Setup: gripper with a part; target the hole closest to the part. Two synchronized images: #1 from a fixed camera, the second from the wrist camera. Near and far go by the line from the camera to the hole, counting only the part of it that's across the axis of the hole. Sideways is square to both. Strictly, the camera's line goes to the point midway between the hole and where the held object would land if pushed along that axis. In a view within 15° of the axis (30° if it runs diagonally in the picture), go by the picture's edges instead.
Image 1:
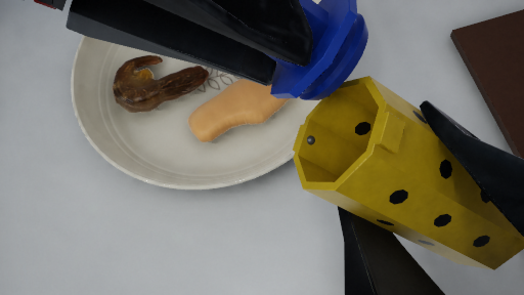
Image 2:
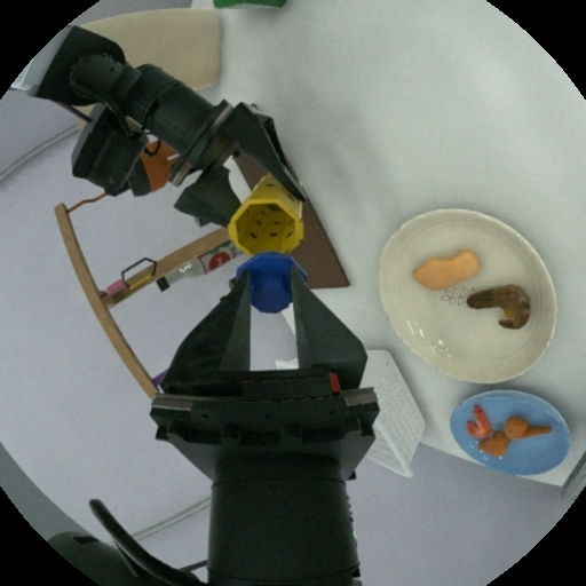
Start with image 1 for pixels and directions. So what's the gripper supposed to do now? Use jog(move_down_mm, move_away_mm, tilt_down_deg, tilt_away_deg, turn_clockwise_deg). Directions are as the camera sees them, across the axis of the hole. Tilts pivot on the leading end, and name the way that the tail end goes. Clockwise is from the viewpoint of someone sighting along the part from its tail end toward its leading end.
jog(23.3, -14.4, 2, -9, 0)
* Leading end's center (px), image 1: (337, 62)
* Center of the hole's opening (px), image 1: (334, 133)
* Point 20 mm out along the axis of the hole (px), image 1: (295, 110)
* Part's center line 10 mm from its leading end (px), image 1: (317, 48)
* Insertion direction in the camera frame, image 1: [0.79, 0.40, 0.47]
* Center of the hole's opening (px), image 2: (265, 231)
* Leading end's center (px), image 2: (270, 270)
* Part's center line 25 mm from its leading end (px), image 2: (270, 296)
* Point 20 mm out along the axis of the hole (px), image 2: (260, 245)
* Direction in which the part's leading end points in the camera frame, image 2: [-0.08, -0.71, 0.70]
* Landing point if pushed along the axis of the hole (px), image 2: (271, 265)
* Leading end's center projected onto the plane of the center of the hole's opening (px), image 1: (350, 71)
